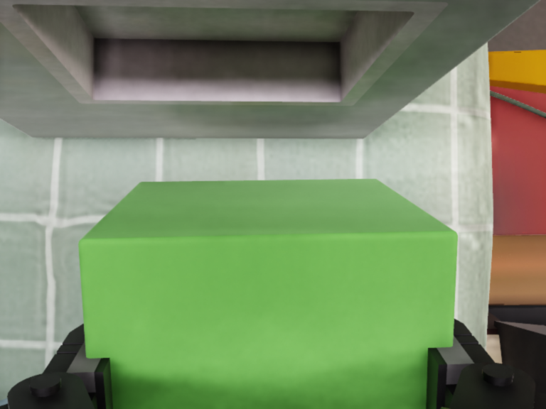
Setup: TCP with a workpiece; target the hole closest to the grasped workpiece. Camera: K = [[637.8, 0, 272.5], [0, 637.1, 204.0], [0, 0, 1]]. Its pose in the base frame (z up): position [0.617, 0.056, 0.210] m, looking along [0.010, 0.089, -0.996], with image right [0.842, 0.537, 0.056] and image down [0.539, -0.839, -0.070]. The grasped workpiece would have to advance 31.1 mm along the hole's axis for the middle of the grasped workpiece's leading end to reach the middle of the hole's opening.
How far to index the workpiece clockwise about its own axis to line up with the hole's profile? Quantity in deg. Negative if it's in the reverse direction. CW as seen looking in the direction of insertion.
+2
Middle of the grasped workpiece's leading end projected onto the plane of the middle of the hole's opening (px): [263, 71]
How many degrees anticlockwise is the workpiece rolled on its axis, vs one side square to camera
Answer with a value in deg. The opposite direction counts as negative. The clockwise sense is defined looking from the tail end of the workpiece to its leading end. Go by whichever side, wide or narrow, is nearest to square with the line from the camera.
-2
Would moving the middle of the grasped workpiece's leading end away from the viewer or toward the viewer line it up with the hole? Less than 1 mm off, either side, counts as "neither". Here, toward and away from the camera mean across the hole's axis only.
Toward
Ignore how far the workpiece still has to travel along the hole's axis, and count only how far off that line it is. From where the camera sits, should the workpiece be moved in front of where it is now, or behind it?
in front
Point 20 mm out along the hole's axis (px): [219, 151]
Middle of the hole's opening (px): [219, 65]
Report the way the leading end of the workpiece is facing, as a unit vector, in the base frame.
[-0.54, 0.80, 0.25]
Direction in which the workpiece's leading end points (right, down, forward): [-0.01, -0.98, -0.18]
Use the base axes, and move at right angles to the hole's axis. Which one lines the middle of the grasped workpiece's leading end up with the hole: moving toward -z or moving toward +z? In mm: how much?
4.5 mm +z
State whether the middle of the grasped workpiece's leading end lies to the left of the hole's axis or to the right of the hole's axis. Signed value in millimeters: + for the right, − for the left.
+10.3
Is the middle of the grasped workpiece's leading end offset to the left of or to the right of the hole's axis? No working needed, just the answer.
Right
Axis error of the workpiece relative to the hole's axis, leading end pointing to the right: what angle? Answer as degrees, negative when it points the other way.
-1
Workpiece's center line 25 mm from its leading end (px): [265, 302]
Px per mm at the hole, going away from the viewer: 1.3
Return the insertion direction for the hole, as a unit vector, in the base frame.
[-0.55, 0.84, 0.00]
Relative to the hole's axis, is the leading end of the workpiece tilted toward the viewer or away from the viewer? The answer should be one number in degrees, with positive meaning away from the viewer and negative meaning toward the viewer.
-15
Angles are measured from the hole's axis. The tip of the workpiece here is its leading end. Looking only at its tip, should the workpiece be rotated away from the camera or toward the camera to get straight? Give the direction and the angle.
Away from the camera, 15°
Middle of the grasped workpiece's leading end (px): [264, 200]
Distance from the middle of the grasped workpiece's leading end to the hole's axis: 11.3 mm
